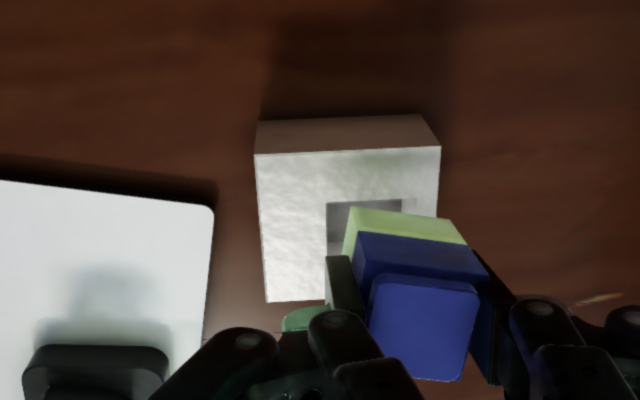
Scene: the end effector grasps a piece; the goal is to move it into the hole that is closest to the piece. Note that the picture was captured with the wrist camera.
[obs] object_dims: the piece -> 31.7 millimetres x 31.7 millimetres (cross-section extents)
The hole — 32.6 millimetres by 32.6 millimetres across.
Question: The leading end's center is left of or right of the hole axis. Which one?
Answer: Right

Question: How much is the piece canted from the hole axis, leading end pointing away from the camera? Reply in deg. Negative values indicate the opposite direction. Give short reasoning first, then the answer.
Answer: If it were straight, the piece would be seen about 34° from end-on
It's seen about 27° from end-on
Its rear end leans 34 - 27 = 7° towards the camera, so its leading end points away from the camera
=> +7

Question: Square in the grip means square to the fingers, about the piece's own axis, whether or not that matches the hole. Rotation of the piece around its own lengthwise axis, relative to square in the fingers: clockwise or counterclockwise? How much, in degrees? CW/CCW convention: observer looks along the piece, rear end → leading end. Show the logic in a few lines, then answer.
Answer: Across its leading end, its midline runs from (341, 252) to (438, 264)
Square in the fingers, that would run from (340, 260) to (439, 256)
So it's rolled about 10° clockwise
=> Clockwise, 10 deg

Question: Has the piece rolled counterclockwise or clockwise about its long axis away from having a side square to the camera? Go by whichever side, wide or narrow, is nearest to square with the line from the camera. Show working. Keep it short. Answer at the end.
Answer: Across its leading end, its midline runs from (341, 252) to (438, 264)
Square to the camera, that would run from (343, 275) to (437, 240)
So it's rolled about 31° clockwise
=> Clockwise

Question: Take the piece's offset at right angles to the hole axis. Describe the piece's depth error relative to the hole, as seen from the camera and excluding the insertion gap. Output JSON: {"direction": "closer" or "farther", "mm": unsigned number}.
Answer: {"direction": "closer", "mm": 8.2}

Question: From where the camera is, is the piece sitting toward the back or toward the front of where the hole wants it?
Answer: front

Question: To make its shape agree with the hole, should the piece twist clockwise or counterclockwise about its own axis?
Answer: Counterclockwise

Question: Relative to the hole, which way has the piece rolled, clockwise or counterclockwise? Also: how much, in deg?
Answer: Clockwise, 11 deg

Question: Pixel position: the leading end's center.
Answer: (390, 258)

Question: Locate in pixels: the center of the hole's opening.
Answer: (370, 239)

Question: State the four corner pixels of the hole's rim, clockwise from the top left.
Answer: (325, 202), (417, 197), (412, 274), (327, 279)

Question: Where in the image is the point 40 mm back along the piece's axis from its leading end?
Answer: (416, 325)

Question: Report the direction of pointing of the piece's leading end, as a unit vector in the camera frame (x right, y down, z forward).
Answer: [-0.05, -0.33, 0.94]

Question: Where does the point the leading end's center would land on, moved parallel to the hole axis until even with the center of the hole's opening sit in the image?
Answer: (377, 217)

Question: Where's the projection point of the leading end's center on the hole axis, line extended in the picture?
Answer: (382, 282)

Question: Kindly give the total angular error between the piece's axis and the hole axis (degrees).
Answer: 8 deg
